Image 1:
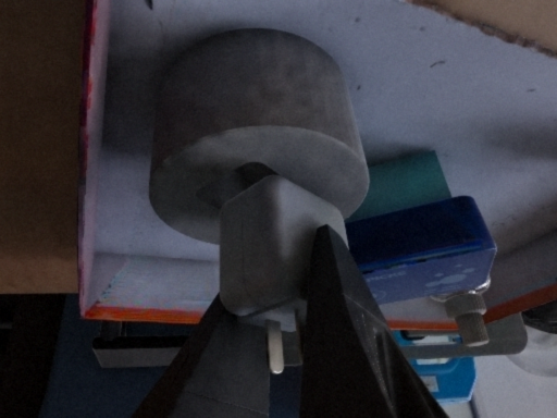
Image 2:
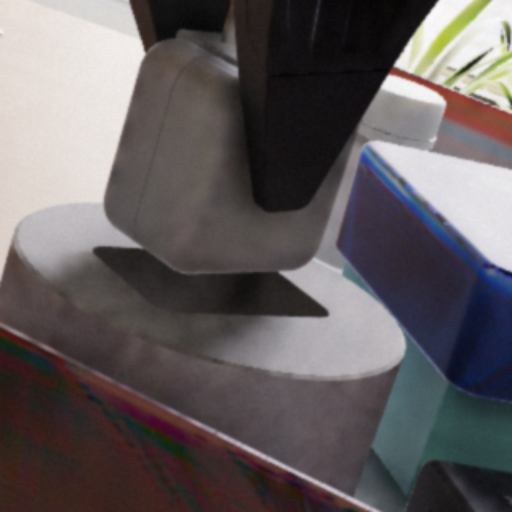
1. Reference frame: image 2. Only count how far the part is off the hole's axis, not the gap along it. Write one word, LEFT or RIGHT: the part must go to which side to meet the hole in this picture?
RIGHT
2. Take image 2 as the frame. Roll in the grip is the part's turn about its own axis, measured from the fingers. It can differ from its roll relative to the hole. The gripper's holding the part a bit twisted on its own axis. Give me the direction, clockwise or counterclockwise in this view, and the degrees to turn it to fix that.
Clockwise, 8°
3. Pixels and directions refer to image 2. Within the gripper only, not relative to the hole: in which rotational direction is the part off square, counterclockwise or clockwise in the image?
Counterclockwise
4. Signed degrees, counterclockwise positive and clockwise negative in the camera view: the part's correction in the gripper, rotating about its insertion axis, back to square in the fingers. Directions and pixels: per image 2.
-8°
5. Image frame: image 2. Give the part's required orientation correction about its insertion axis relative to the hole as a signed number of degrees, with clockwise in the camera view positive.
7°
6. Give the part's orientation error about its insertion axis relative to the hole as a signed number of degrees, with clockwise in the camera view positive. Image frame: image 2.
-7°
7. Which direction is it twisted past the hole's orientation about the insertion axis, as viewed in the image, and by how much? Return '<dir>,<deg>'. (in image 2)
counterclockwise,7
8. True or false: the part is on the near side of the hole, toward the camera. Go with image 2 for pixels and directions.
False
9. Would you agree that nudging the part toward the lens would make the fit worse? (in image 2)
No
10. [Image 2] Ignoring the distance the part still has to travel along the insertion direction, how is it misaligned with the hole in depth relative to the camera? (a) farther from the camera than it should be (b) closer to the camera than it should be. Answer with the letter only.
a
